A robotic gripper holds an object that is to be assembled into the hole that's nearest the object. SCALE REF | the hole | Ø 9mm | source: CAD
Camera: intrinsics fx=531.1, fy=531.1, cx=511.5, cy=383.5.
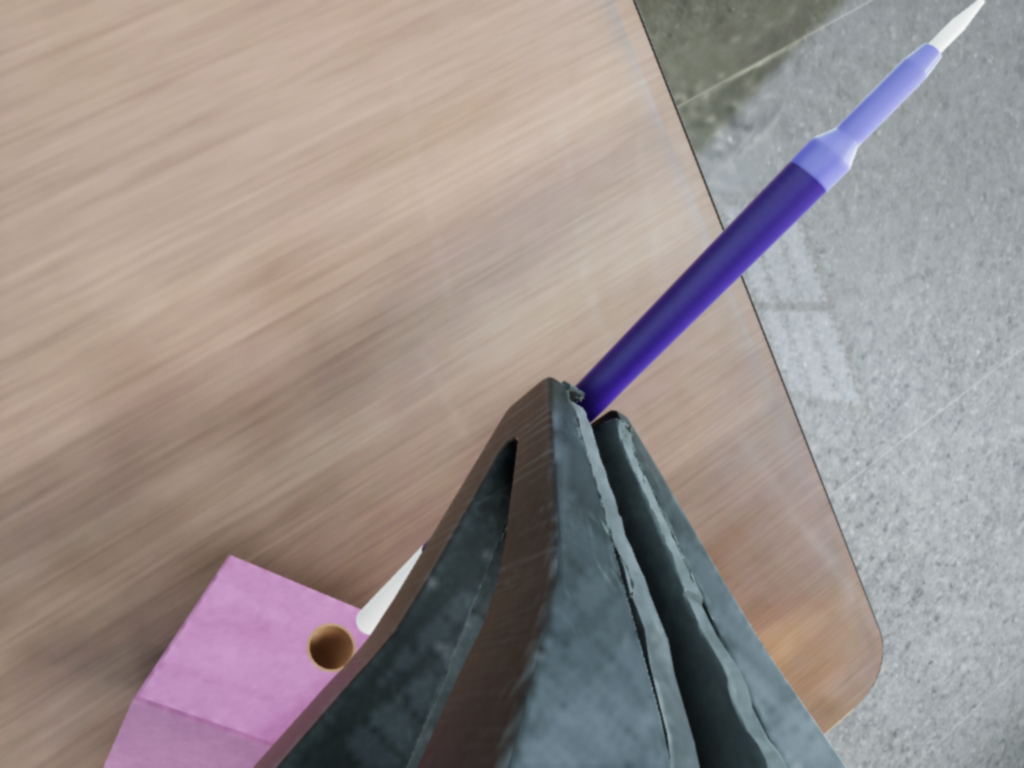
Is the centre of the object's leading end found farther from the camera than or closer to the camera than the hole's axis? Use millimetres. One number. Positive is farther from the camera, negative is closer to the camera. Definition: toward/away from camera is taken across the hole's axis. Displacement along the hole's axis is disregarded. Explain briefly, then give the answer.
Leading end at (368, 621), hole at (331, 647)
Gap along the axis ≈ 8.8 mm
Pushed straight in, it lands at (351, 643)
Its miss has a component of 15.0 px farther from the camera
Scale that way ≈ 4.63 px/mm
Offset = 15.0 / 4.63 = 3.2 mm
Answer: 3.2
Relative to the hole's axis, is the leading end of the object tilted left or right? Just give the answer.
Left
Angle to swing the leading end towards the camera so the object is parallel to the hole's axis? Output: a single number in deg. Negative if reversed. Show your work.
If it were straight, the object would be seen about 36° from end-on
It's seen about 36° from end-on
Its back end leans 36 - 36 = 0°
Answer: 0
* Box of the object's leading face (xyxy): [356, 608, 380, 634]
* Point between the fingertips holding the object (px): (566, 421)
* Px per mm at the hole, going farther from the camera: 4.8
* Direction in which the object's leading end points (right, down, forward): [-0.59, 0.67, 0.45]
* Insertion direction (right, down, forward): [-0.52, 0.73, 0.44]
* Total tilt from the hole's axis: 5°
